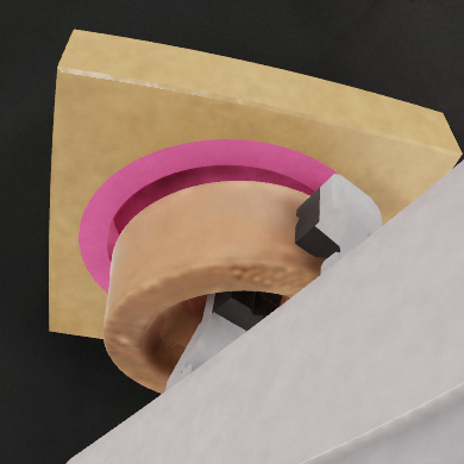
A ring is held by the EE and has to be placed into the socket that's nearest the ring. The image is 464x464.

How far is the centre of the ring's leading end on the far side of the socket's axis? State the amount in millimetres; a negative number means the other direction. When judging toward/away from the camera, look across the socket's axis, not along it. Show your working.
Leading end at (235, 270), socket at (224, 254)
Gap along the axis ≈ 16.7 mm
Pushed straight in, it lands at (233, 231)
Its miss has a component of 22.2 px toward the camera
Scale that way ≈ 1.85 px/mm
Offset = 22.2 / 1.85 = 12.0 mm
So: -12.0
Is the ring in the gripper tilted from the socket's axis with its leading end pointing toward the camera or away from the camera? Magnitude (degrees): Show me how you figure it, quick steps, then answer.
If it were straight, the ring would be seen about 52° from end-on
It's seen about 51° from end-on
Its rear end leans 52 - 51 = 1° toward the camera, so its leading end points away from the camera
So: away, 1°
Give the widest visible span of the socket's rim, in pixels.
235 px
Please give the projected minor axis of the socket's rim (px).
153 px
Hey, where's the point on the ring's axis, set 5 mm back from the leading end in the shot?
(235, 282)
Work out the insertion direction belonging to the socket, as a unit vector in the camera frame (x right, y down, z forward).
[-0.02, -0.76, 0.65]
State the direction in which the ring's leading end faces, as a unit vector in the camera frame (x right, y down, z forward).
[-0.02, -0.75, 0.66]
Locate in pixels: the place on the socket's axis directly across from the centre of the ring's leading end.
(225, 291)
